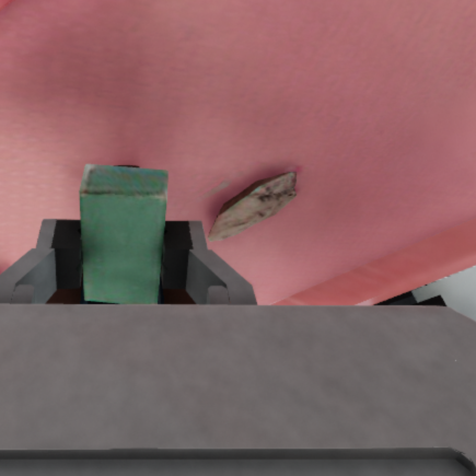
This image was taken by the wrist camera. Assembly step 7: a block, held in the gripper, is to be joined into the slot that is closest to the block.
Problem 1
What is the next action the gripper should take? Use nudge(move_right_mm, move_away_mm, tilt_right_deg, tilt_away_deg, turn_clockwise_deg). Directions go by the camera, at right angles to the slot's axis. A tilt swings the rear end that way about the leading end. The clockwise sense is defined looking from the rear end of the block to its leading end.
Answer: nudge(0.1, 0.1, -1, 1, -5)

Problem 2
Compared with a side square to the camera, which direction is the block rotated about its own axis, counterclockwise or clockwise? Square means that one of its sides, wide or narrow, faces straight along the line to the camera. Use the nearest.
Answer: clockwise

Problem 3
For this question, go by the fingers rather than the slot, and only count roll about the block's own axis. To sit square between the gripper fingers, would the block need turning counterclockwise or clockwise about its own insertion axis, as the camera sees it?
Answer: Counterclockwise

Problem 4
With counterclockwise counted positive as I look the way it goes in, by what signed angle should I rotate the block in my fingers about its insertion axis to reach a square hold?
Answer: 5°

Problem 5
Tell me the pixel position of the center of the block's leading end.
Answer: (122, 289)

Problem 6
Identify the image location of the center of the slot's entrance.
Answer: (122, 293)

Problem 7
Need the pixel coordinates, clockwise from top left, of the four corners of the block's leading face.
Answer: (89, 271), (158, 277), (157, 307), (83, 301)

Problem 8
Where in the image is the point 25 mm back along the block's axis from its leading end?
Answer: (123, 250)

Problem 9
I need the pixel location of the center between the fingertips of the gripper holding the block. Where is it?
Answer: (122, 231)

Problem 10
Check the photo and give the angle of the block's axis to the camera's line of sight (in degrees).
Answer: 33

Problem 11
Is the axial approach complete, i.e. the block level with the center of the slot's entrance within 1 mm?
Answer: no

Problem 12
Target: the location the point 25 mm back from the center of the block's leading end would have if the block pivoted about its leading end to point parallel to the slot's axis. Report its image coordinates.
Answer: (122, 248)

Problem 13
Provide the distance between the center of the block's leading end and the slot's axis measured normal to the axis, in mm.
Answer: 0.1
